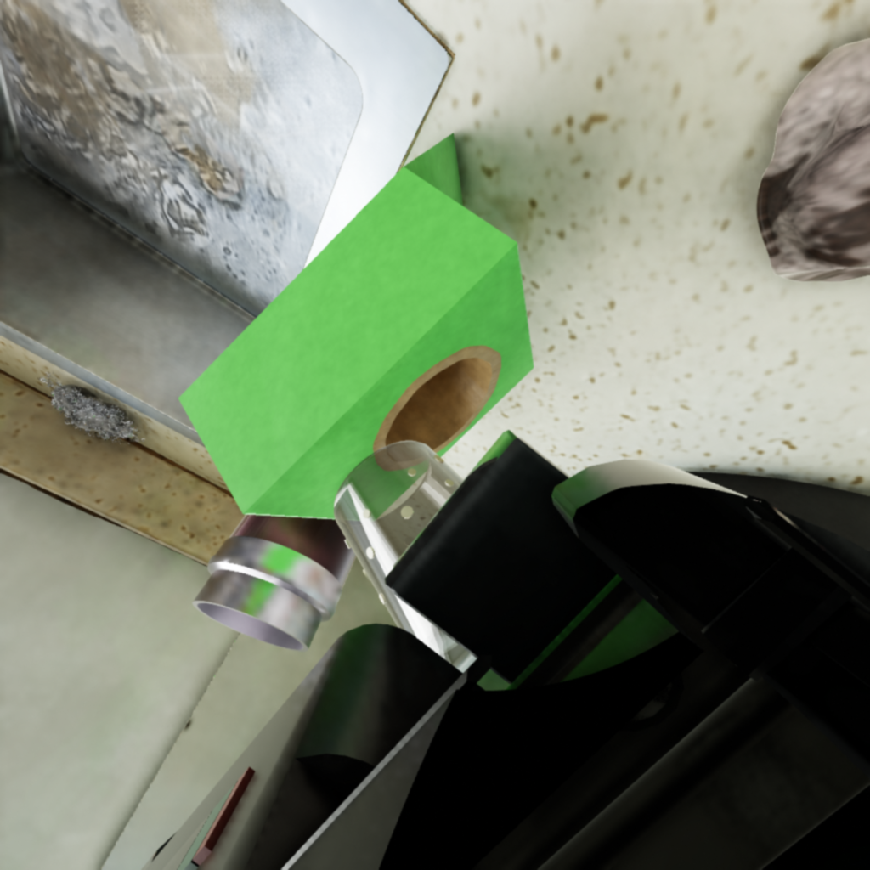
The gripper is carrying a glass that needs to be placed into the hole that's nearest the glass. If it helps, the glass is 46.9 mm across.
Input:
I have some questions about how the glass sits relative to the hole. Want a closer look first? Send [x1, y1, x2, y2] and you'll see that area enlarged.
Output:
[110, 250, 540, 680]
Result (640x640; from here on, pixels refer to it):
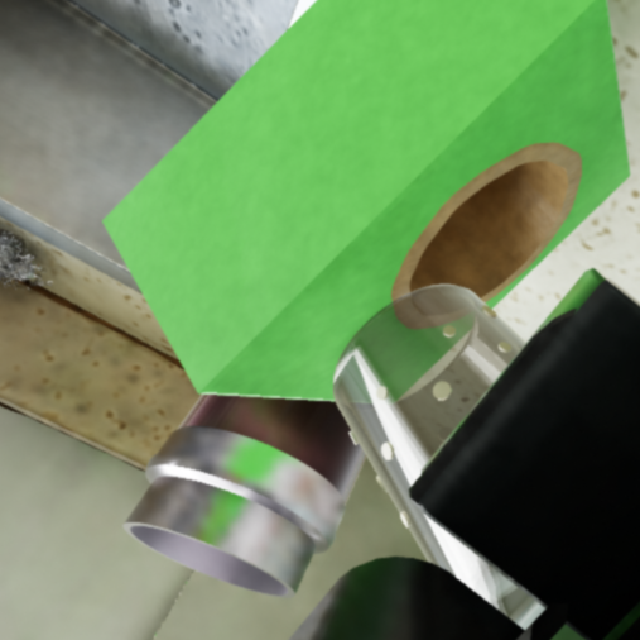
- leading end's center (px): (409, 349)
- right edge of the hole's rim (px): (568, 178)
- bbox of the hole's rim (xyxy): [410, 160, 567, 315]
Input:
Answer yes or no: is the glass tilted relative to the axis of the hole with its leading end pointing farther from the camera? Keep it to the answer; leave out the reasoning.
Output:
yes
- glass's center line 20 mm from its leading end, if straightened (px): (458, 411)
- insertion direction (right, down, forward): [-0.63, -0.68, 0.39]
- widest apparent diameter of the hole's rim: 203 px
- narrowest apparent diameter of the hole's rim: 86 px
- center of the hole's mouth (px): (493, 243)
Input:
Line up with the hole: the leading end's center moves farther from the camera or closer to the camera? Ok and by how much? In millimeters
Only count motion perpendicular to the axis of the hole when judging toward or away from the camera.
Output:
closer, 6 mm
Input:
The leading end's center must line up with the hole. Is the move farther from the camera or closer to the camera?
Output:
closer
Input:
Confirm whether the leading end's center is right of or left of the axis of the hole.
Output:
left
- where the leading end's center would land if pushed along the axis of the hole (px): (399, 337)
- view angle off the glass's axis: 58°
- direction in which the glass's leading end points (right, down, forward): [-0.60, -0.59, 0.53]
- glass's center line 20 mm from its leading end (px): (455, 407)
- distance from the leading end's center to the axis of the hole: 33 mm
